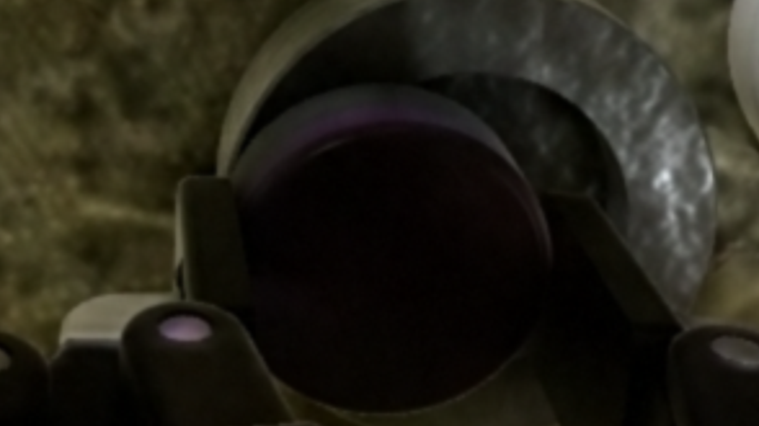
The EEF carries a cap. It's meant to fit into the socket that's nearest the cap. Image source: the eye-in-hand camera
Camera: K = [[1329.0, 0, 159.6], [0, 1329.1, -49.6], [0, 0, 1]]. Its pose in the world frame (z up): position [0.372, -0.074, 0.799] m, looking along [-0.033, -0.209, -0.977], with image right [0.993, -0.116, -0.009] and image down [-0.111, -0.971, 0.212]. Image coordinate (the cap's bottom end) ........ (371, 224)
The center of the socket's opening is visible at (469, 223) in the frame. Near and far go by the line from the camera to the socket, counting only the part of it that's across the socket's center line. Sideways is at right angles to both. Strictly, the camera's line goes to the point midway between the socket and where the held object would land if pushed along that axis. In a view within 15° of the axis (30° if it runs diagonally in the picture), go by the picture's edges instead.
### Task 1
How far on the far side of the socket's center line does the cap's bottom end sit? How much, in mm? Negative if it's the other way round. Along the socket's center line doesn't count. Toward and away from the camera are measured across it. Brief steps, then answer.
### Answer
Leading end at (371, 224), socket at (469, 223)
Gap along the axis ≈ 1.4 mm
Pushed straight in, it lands at (369, 220)
Its miss has a component of 41.6 px to the near side
Scale that way ≈ 7.16 px/mm
Offset = 41.6 / 7.16 = 5.8 mm
Final answer: -5.8

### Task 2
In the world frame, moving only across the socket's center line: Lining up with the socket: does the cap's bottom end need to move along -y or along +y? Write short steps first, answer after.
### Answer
Move right ≈ 11.6 mm, along [0.95, 0.31, 0.00]
Move to the far side ≈ 5.8 mm, along [0.31, -0.95, 0.00]
y: 11.6 × 0.31 + 5.8 × -0.95 = -1.9 mm
Final answer: -y

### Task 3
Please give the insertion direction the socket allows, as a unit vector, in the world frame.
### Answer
[0.00, 0.00, -1.00]

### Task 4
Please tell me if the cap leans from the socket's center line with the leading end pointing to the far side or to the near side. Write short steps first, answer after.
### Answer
If it were straight, the cap would be seen about 25° from end-on
It's seen about 29° from end-on
Its rear end leans 29 - 25 = 4° to the far side, so its leading end points to the near side
Final answer: near side

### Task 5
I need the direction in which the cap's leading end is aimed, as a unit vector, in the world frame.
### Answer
[-0.02, 0.06, -1.00]
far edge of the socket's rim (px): (526, 356)
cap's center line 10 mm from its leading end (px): (385, 263)
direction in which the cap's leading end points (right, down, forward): [-0.02, -0.27, 0.96]
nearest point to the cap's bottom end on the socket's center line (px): (471, 228)
